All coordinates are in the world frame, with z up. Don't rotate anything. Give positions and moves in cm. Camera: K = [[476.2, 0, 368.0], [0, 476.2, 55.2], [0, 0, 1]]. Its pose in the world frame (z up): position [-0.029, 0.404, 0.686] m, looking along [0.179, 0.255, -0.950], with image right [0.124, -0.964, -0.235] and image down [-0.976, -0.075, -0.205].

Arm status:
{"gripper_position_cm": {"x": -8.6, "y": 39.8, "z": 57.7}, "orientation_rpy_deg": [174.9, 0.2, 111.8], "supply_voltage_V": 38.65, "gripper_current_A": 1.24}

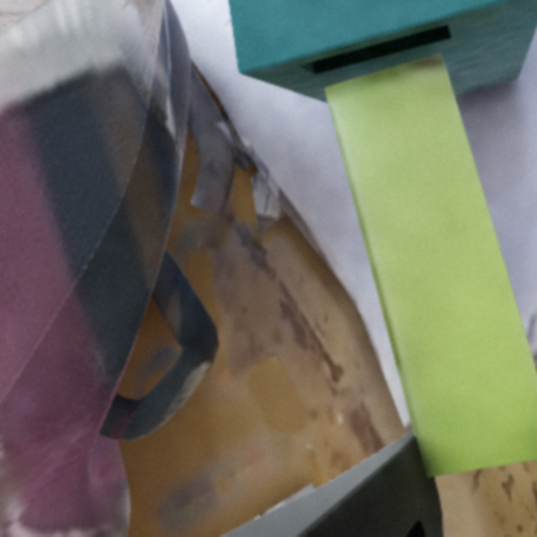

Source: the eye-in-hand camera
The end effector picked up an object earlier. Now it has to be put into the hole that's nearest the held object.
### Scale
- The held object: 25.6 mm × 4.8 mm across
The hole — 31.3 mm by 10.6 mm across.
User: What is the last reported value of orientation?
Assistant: [174.9, 0.2, 111.8]
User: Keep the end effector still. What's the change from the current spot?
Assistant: {"x": 0.0, "y": 0.0, "z": 0.0}
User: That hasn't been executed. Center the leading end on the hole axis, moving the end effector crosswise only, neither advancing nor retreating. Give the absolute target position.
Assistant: {"x": -8.6, "y": 39.8, "z": 57.9}
